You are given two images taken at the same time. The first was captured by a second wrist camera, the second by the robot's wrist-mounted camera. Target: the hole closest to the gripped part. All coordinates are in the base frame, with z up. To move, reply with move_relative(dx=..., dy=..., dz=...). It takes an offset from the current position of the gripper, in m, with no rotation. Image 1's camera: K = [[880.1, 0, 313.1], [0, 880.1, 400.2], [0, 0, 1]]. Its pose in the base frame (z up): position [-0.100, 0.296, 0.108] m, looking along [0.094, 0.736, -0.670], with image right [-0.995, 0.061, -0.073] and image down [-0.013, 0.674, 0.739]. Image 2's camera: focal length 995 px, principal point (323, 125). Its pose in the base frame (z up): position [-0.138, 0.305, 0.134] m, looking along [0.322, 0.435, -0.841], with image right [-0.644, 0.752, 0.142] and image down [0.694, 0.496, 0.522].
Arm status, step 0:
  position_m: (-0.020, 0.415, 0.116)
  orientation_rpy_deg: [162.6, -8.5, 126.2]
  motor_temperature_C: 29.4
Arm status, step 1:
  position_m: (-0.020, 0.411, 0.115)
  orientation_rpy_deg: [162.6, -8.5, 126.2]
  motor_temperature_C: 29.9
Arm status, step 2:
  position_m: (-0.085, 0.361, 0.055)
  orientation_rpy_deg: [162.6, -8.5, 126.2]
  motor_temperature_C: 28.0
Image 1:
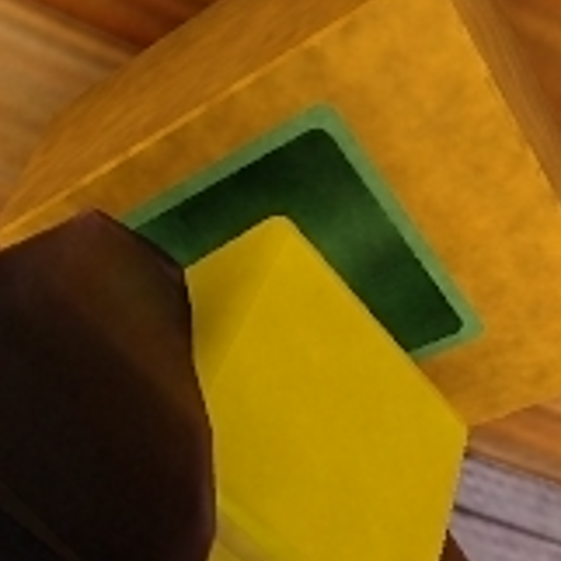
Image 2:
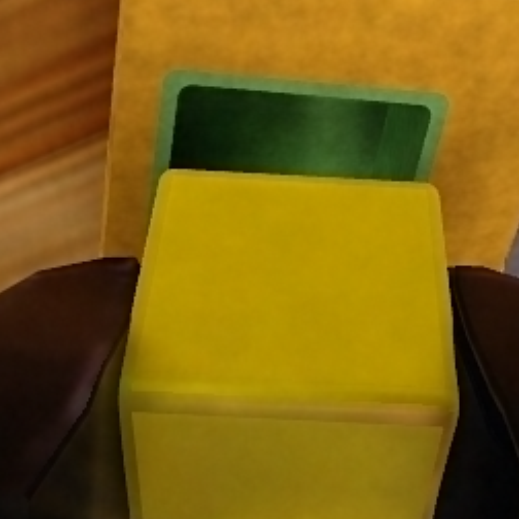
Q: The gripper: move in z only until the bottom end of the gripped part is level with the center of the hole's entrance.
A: move_relative(dx=0.000, dy=0.000, dz=-0.015)

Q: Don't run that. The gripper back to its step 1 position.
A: move_relative(dx=0.065, dy=0.050, dz=0.060)

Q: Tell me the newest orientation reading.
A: [162.6, -8.5, 126.2]
